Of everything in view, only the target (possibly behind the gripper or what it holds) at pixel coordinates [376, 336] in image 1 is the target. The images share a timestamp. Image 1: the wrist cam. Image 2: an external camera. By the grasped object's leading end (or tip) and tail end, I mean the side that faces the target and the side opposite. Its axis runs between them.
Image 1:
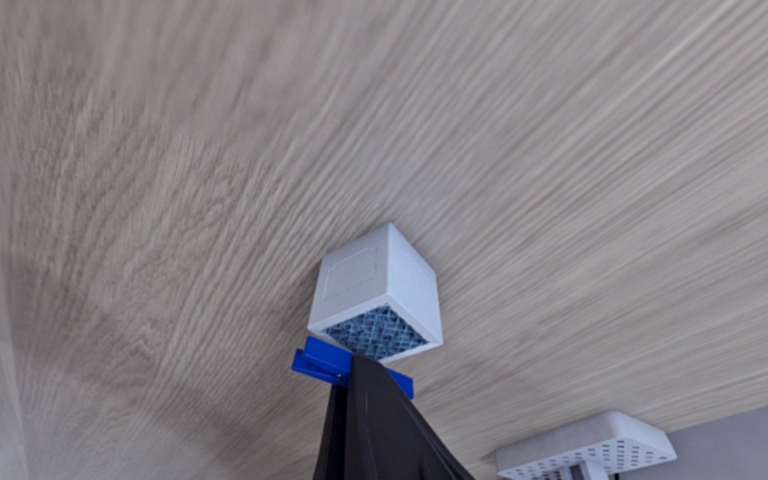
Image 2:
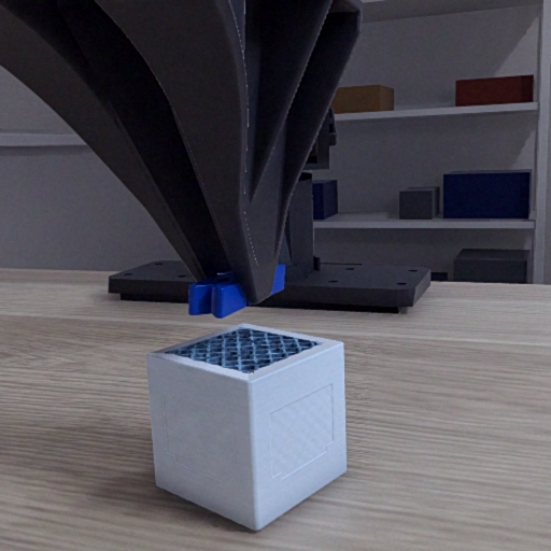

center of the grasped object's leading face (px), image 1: (357, 363)
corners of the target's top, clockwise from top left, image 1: (304, 328), (389, 292), (445, 344), (366, 370)
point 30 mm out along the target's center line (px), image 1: (372, 417)
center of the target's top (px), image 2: (245, 348)
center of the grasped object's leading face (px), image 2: (240, 301)
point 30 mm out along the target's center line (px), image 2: (240, 238)
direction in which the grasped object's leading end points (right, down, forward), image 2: [-0.04, 0.98, 0.17]
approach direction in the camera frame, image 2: [0.04, 0.98, 0.18]
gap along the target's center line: 11.6 mm
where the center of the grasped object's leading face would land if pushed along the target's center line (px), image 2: (242, 341)
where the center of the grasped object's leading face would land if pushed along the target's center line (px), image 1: (360, 335)
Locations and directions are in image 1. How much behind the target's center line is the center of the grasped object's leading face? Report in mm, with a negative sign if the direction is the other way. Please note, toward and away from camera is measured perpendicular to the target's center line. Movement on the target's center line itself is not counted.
0.0
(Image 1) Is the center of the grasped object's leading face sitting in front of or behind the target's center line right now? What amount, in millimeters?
0.0 mm
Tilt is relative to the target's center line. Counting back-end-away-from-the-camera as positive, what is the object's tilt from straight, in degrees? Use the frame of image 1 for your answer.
-5 degrees
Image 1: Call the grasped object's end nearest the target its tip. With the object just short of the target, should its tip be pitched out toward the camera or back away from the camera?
Out toward the camera
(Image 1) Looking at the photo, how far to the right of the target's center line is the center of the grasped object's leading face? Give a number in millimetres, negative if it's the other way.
-6.3
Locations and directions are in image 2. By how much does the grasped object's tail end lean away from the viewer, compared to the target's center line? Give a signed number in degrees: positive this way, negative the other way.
+1
